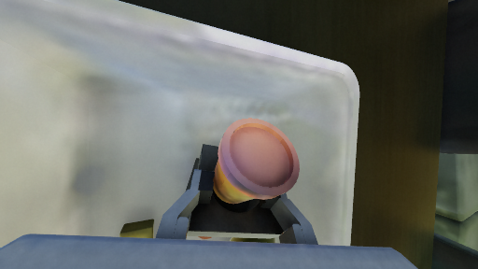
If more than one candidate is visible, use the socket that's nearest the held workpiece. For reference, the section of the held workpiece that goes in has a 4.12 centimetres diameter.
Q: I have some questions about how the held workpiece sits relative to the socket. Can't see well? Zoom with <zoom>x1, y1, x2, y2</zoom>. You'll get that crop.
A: <zoom>170, 110, 290, 230</zoom>
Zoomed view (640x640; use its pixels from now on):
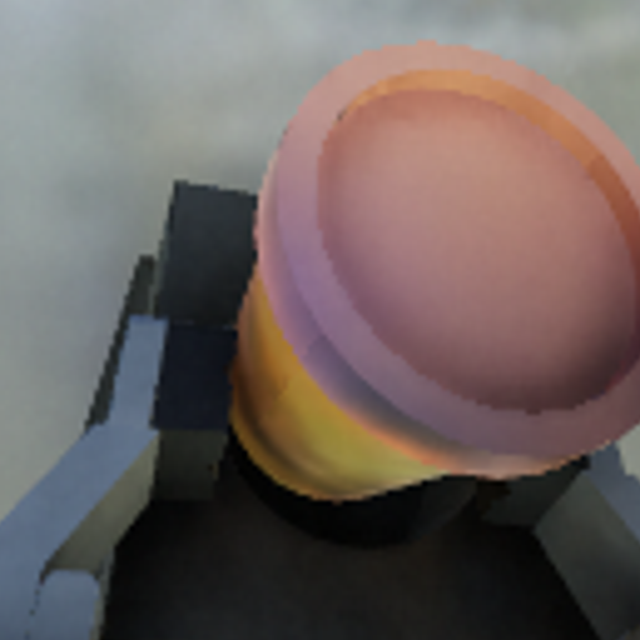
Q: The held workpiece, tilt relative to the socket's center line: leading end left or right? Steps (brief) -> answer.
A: Leading end at (332, 382)
50 mm back along its center line: (475, 236)
If it were straight, that would be at (451, 223)
The difference has a component of 24.6 px right
At about 8.39 px/mm, that's 24.6 / 8.39 = 2.9 mm
Its tail end leans asin(2.9 / 50) = 3° that way, so its leading end points left
Answer: Left
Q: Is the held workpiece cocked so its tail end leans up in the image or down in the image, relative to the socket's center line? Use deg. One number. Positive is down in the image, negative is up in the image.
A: 1
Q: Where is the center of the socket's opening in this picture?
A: (361, 386)
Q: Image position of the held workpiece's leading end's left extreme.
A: (222, 367)
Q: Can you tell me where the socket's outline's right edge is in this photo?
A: (496, 402)
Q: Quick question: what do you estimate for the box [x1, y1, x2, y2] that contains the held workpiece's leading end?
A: [222, 279, 432, 502]
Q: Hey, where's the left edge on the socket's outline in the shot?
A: (214, 369)
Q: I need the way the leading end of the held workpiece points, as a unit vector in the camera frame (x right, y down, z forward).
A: [-0.35, 0.55, 0.76]
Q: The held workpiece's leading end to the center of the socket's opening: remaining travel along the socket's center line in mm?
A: 1.3 mm
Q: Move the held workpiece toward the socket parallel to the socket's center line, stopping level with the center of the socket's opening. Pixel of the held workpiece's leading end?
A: (329, 385)
